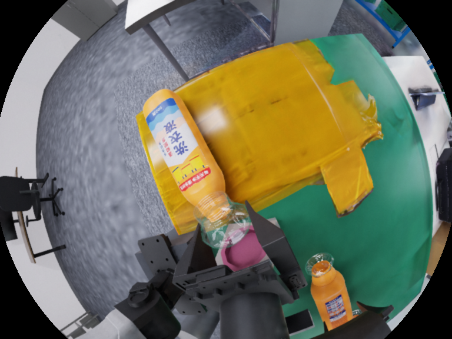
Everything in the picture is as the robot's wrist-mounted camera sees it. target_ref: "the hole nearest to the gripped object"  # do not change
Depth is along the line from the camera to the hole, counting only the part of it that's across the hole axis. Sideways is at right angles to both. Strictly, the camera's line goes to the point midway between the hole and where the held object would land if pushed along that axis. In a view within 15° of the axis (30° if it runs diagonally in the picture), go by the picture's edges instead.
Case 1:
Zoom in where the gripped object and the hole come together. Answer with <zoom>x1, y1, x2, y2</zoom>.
<zoom>190, 190, 310, 310</zoom>
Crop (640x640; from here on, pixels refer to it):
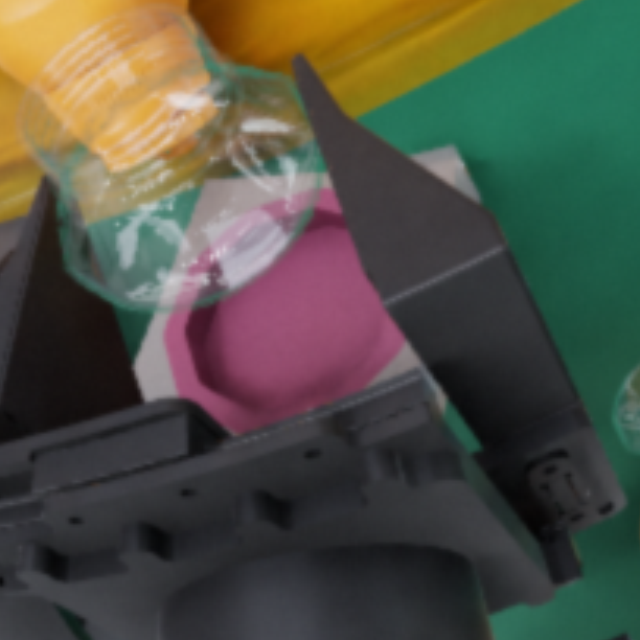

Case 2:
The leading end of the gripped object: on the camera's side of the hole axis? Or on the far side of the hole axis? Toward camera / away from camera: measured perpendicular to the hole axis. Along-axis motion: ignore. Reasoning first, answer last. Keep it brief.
Leading end at (201, 200), hole at (285, 304)
Gap along the axis ≈ 65.1 mm
Pushed straight in, it lands at (323, 321)
Its miss has a component of 38.8 px towards the camera
Scale that way ≈ 2.71 px/mm
Offset = 38.8 / 2.71 = 14.3 mm
So: camera's side

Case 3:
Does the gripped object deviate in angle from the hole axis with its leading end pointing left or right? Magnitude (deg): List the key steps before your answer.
Leading end at (201, 200)
30 mm back along its center line: (134, 116)
If it were straight, that would be at (127, 121)
The difference has a component of 8.6 px right
At about 4.79 px/mm, that's 8.6 / 4.79 = 1.8 mm
Its back end leans asin(1.8 / 30) = 3° that way, so its leading end points left
So: left, 3 degrees
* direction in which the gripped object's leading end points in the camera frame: [0.47, 0.78, 0.41]
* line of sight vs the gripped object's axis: 48 degrees
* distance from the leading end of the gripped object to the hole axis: 14.8 mm
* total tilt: 3 degrees
